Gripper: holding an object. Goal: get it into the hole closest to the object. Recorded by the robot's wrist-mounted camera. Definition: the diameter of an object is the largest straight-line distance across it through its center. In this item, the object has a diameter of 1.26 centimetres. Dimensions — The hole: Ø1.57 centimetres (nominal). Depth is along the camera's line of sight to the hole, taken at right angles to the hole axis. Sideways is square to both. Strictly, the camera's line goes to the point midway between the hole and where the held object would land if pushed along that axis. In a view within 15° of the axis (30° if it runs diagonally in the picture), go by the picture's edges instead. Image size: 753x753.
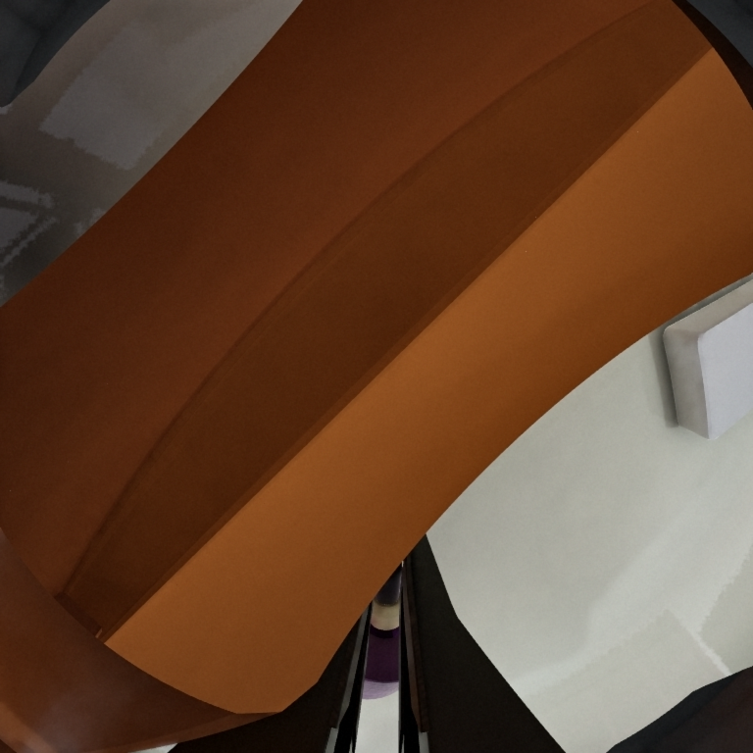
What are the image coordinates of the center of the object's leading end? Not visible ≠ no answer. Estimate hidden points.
[385, 615]
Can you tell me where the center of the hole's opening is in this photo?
[384, 618]
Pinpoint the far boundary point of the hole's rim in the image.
[394, 601]
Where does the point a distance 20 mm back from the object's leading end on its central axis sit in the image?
[387, 588]
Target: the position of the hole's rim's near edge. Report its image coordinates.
[373, 635]
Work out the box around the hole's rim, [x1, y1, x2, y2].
[362, 599, 406, 638]
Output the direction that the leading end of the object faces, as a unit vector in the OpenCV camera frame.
[-0.01, 0.89, 0.46]
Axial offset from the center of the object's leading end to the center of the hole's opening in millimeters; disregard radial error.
3.0 mm
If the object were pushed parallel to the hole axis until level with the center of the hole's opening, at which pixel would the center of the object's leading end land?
[384, 618]
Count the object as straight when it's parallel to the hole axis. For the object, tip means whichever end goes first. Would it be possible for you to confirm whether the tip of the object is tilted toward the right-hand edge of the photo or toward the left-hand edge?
It is tilted toward the right-hand edge.
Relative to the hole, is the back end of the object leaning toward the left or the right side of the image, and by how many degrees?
Toward the left side, 11 degrees
